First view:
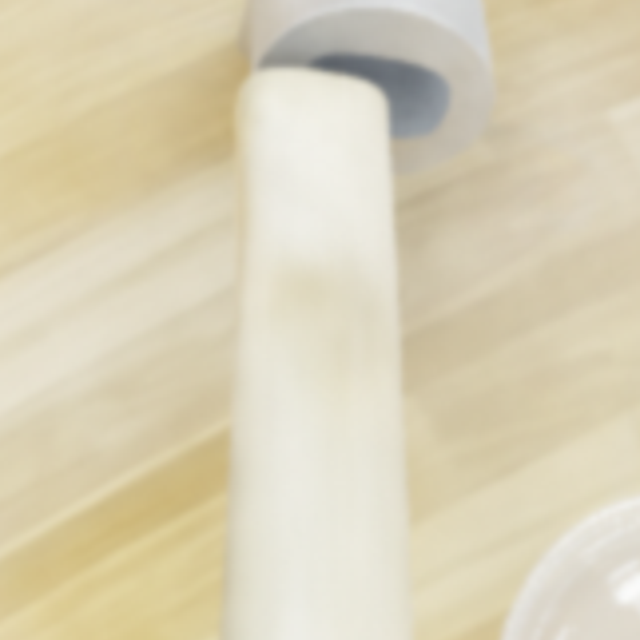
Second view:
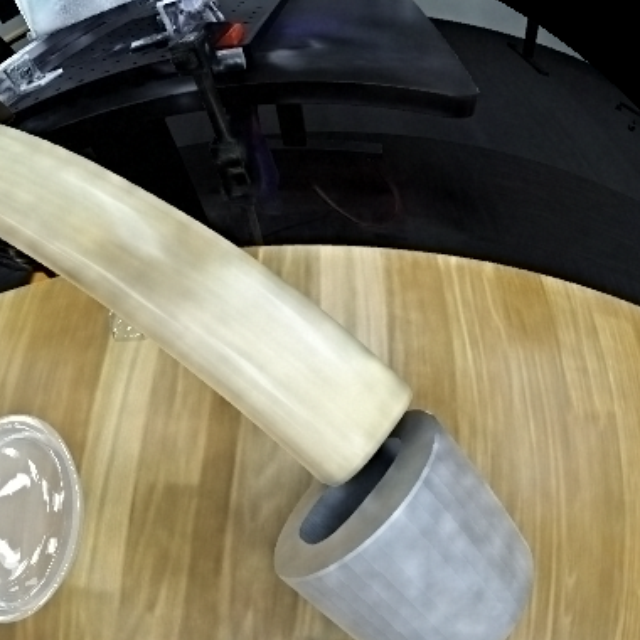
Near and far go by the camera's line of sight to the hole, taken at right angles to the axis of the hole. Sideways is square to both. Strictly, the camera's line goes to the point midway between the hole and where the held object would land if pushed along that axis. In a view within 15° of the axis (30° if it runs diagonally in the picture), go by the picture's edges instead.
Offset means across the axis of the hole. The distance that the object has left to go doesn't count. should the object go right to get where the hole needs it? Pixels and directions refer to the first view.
yes

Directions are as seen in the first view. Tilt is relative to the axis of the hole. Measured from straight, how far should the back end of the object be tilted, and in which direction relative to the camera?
3°, toward the camera
